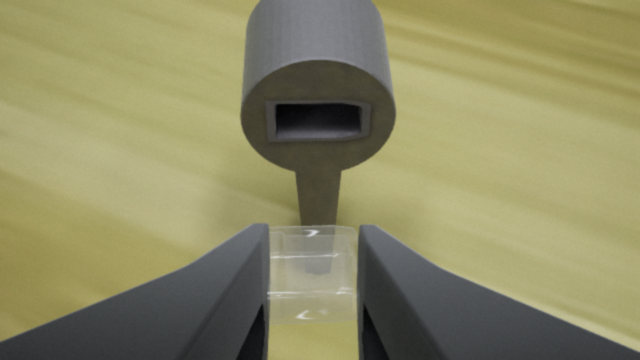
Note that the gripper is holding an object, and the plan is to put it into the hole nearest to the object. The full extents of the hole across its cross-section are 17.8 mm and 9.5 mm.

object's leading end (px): (311, 237)
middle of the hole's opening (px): (318, 121)
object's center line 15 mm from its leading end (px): (312, 304)
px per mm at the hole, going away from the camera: 3.6
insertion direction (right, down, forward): [-0.03, -0.73, 0.69]
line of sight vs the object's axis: 46.2 deg
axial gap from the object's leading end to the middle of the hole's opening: 31 mm
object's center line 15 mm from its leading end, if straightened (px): (313, 308)
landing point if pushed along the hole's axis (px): (308, 118)
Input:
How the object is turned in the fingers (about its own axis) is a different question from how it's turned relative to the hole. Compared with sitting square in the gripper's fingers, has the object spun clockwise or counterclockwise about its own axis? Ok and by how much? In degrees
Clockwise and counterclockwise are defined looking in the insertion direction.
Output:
counterclockwise, 2.3 deg
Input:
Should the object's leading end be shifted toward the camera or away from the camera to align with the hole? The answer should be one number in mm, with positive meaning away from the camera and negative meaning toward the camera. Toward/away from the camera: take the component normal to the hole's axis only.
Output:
1
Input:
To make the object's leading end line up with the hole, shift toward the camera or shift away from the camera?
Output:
away
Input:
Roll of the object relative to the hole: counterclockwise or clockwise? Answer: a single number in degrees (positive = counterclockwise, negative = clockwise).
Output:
1.8
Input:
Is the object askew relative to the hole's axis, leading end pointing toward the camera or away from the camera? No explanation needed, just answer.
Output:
away
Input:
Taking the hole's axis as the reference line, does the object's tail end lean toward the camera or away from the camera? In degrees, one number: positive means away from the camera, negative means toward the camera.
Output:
-4.7
